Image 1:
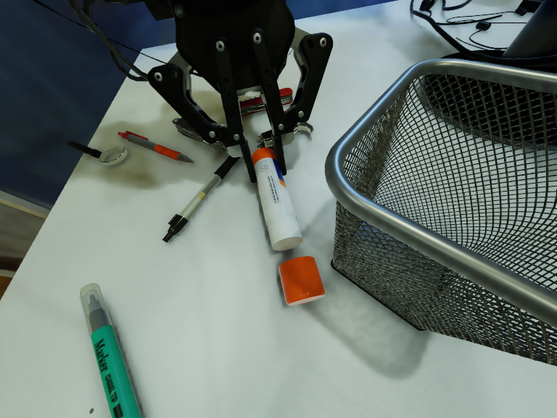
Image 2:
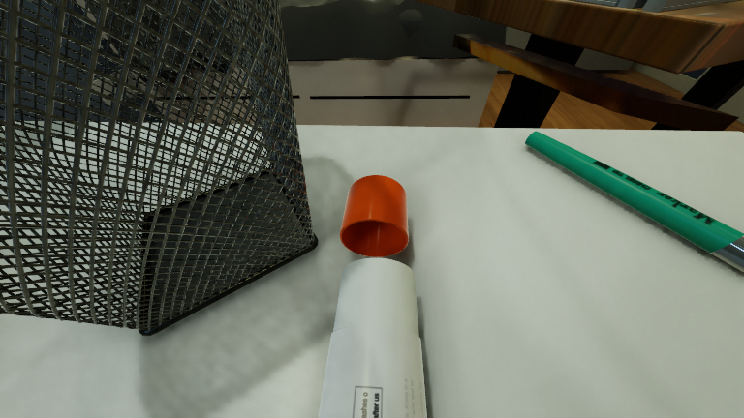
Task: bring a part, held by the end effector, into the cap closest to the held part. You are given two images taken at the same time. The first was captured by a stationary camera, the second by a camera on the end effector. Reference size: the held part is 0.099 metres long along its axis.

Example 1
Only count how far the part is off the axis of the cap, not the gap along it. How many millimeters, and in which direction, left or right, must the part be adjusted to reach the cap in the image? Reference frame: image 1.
2.5 mm, right

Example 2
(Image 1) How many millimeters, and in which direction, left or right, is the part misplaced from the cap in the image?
2.5 mm, left

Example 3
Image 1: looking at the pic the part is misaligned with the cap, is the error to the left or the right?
to the left

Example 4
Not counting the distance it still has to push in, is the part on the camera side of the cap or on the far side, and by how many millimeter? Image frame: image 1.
On the camera side, 1.8 mm.

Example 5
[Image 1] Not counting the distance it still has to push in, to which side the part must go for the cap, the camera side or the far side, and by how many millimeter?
To the far side, 1.8 mm.

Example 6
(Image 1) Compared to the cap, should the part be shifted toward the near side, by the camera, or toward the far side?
Toward the far side, 1.8 mm.
